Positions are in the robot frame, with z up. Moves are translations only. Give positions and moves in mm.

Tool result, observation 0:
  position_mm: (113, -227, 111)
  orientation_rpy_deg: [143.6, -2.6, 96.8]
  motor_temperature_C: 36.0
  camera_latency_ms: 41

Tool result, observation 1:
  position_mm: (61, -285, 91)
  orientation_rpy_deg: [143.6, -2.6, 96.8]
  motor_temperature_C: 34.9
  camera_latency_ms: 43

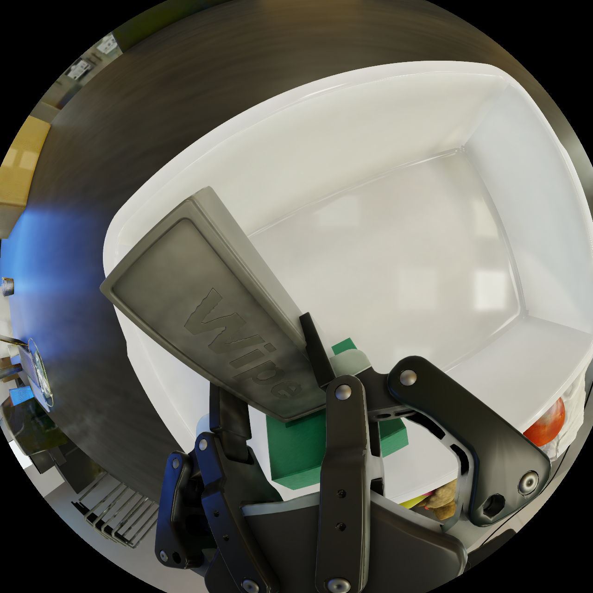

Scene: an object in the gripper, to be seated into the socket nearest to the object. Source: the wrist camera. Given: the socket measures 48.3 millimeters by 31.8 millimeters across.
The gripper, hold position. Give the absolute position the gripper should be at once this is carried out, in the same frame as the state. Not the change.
(61, -285, 91)
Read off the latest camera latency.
43 ms
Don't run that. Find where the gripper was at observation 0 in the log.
(113, -227, 111)
